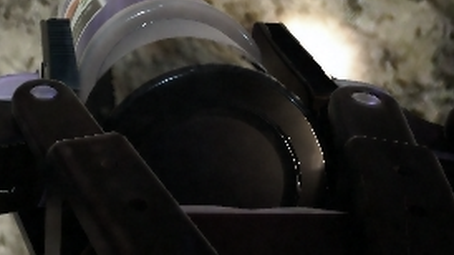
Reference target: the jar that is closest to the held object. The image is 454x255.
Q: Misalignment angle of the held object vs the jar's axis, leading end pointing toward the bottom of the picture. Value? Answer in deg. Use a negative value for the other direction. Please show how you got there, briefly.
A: Leading end at [182, 139]
20 mm back along its center line: [208, 181]
If it were straight, that would be at [209, 183]
The difference has a component of 1.8 px toward the top of the picture
At about 5.19 px/mm, that's 1.8 / 5.19 = 0.3 mm
Its rear end leans asin(0.3 / 20) = 1° that way, so its leading end points toward the bottom of the picture
=> 1

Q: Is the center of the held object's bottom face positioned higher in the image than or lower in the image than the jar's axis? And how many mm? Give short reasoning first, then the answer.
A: Leading end at [182, 139], jar at [195, 127]
Gap along the axis ≈ 0.4 mm
Pushed straight on, it lands at [181, 138]
Its miss has a component of 11.3 px toward the bottom of the picture
Scale that way ≈ 4.49 px/mm
Offset = 11.3 / 4.49 = 2.5 mm
=> Lower, 2.5 mm

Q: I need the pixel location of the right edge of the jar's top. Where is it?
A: [286, 126]

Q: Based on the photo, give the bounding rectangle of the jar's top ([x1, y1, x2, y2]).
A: [104, 38, 285, 212]

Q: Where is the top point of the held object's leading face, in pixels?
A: [185, 36]
